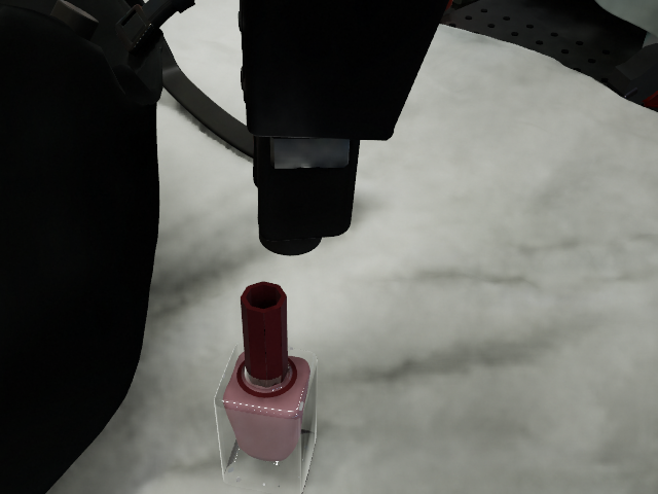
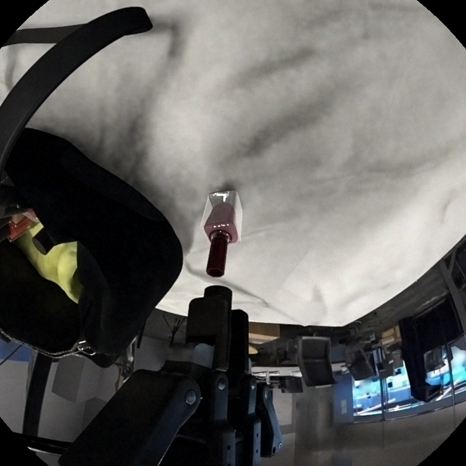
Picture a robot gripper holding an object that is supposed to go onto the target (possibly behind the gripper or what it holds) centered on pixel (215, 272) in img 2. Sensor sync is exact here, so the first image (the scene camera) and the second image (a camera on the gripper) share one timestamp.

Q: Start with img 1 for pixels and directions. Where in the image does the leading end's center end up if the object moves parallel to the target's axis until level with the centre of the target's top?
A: (291, 285)
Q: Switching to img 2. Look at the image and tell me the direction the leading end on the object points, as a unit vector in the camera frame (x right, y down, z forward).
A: [0.04, -0.74, 0.67]
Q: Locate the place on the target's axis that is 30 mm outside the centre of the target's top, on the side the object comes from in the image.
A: (209, 314)
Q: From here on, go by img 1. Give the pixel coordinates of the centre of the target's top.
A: (263, 296)
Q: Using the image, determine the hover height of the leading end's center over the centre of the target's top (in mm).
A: 17.6
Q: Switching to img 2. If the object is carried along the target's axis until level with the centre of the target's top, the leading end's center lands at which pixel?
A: (221, 267)
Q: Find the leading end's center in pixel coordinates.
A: (218, 291)
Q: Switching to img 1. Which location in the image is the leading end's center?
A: (290, 235)
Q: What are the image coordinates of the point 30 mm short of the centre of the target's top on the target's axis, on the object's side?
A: (259, 208)
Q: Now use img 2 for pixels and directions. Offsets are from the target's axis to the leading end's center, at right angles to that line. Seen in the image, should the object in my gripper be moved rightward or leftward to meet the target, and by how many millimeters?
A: Leftward, 3.7 mm
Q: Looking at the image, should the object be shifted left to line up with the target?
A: Yes
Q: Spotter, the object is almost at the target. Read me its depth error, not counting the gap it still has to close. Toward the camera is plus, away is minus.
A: +8.1 mm
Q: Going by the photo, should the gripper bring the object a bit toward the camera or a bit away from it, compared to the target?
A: A bit away from the camera, 8.1 mm.
